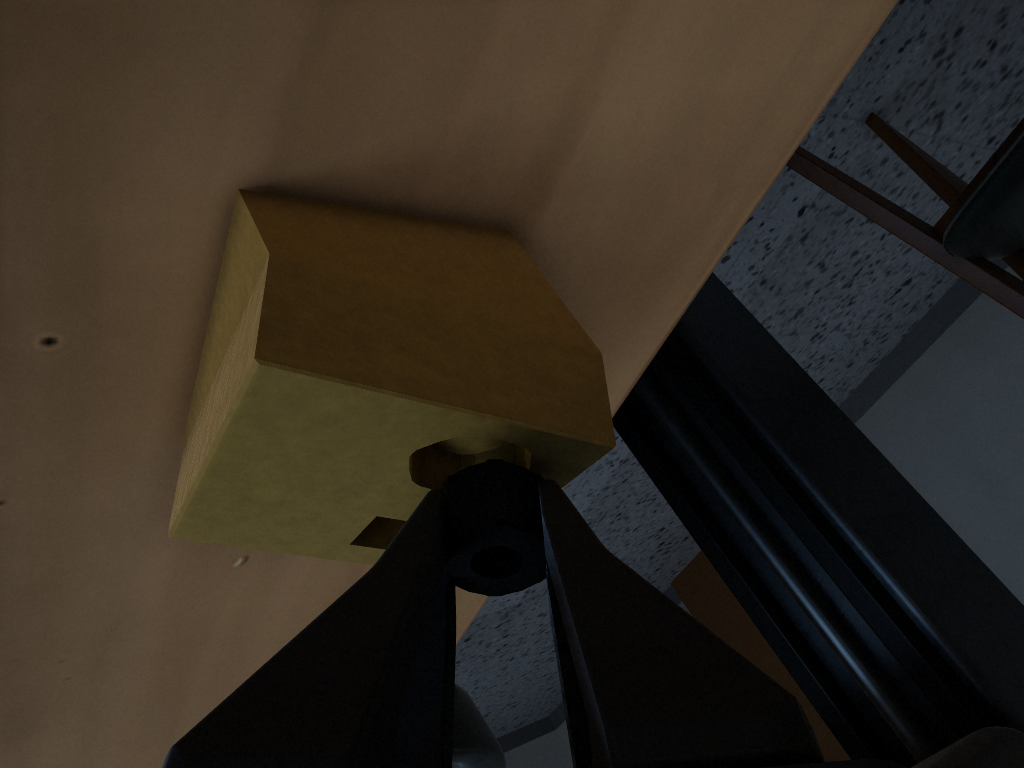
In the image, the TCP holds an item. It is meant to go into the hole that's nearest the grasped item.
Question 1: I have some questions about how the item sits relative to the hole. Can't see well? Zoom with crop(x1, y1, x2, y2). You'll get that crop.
crop(330, 360, 600, 630)
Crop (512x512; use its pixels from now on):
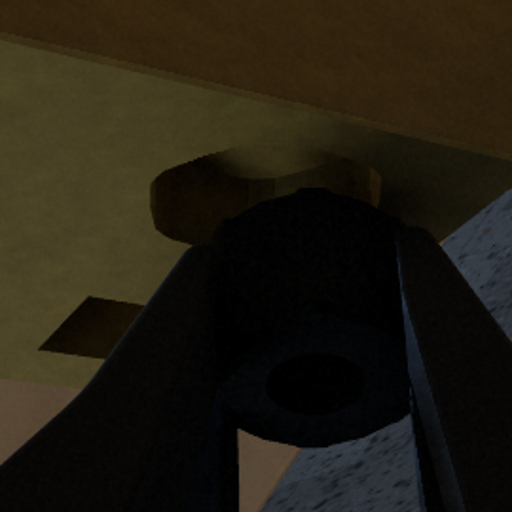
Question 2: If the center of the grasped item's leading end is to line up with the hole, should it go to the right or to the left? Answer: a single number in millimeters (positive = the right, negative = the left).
-4
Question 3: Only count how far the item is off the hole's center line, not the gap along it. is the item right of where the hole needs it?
yes
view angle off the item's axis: 49 deg
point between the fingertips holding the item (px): [312, 281]
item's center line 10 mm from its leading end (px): [313, 334]
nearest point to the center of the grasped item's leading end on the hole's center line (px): [267, 243]
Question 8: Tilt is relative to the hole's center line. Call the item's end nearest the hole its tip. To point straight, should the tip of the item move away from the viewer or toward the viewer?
toward
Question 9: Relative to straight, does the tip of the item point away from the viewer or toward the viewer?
away
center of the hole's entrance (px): [265, 203]
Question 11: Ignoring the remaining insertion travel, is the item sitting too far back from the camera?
Yes.
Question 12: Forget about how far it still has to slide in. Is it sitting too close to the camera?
No
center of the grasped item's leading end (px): [310, 255]
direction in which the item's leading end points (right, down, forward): [-0.05, -0.65, 0.76]
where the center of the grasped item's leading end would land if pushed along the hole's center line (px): [307, 215]
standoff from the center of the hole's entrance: 5 mm
